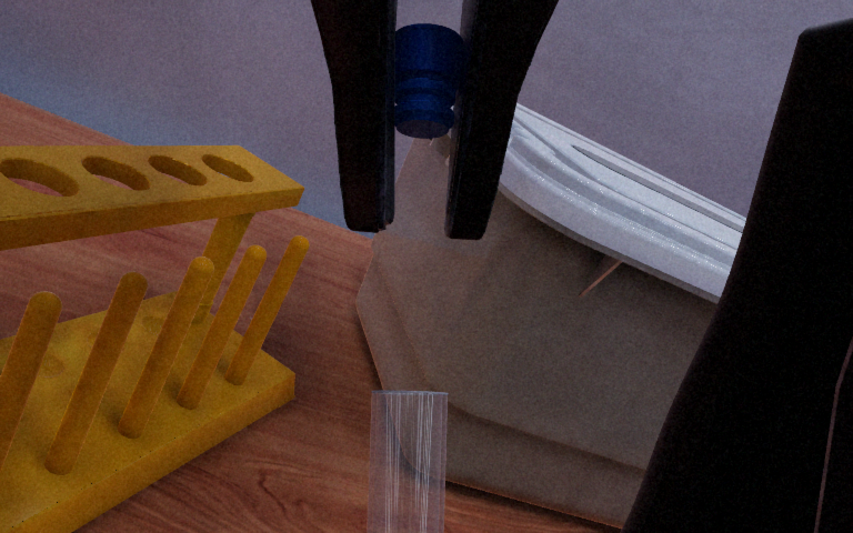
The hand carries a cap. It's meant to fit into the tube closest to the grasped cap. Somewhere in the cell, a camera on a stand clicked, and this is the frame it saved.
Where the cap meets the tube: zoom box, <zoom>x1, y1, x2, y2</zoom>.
<zoom>160, 0, 650, 490</zoom>
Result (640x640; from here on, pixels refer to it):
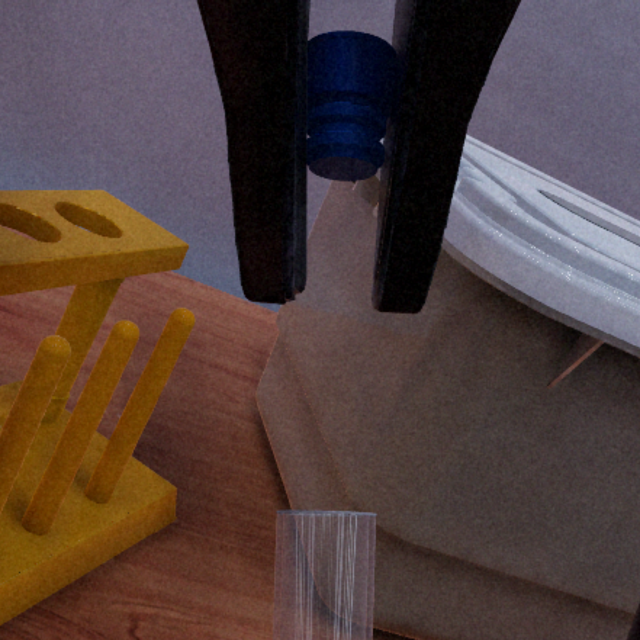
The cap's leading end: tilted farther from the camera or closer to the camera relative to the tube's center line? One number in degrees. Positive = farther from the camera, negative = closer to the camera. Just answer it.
0
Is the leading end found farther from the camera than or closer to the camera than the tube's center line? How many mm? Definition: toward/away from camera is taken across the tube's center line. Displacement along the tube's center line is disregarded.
Unclear from this view: probably between 11.0 mm closer and 11.0 mm farther. A closer look or another angle would help.
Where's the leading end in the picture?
[342, 169]
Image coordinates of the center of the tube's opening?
[326, 512]
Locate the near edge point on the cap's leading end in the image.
[343, 154]
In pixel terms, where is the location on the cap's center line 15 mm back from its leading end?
[349, 64]
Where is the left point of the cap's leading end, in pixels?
[301, 166]
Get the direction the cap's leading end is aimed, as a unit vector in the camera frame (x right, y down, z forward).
[-0.05, 0.98, -0.19]
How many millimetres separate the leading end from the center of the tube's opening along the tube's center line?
45.5 mm
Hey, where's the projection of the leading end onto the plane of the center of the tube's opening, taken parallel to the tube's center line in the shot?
[332, 513]
